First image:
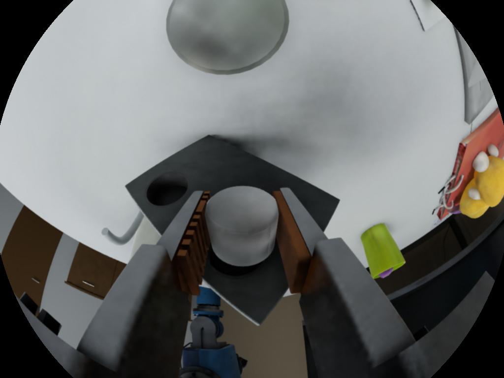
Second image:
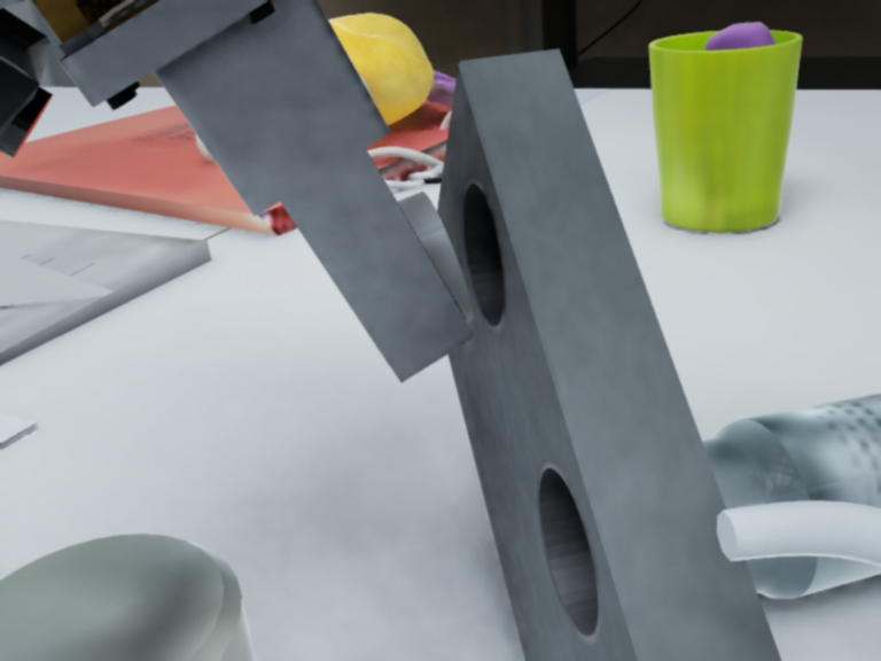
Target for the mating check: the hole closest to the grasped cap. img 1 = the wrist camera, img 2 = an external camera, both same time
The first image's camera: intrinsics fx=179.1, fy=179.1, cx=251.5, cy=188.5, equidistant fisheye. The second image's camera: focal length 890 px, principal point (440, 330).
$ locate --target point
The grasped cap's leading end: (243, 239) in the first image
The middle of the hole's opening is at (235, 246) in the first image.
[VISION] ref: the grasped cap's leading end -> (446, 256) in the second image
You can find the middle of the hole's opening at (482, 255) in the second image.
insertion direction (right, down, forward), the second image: [0.97, -0.17, 0.17]
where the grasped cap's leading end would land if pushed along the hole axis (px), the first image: (243, 246)
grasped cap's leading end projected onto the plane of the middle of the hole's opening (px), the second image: (478, 251)
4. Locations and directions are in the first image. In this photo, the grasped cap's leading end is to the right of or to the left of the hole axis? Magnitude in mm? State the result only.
right, 3.3 mm
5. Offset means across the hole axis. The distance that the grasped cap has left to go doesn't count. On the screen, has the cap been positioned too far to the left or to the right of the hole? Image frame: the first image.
It has been positioned too far to the right.
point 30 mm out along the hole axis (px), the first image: (231, 203)
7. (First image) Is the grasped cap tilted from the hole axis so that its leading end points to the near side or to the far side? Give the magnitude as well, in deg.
near side, 13°
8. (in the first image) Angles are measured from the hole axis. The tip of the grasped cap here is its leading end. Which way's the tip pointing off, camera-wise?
Toward the camera.
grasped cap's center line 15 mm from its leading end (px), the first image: (241, 212)
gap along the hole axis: 6.2 mm
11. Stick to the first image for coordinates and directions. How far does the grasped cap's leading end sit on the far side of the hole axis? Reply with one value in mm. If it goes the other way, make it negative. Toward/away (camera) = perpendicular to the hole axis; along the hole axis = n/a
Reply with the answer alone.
0.1
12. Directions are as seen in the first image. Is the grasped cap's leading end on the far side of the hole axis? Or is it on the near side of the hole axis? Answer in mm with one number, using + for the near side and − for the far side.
-0.1
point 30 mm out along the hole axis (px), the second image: (323, 281)
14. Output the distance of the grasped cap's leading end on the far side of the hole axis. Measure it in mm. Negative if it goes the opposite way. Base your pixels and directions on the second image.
3.1
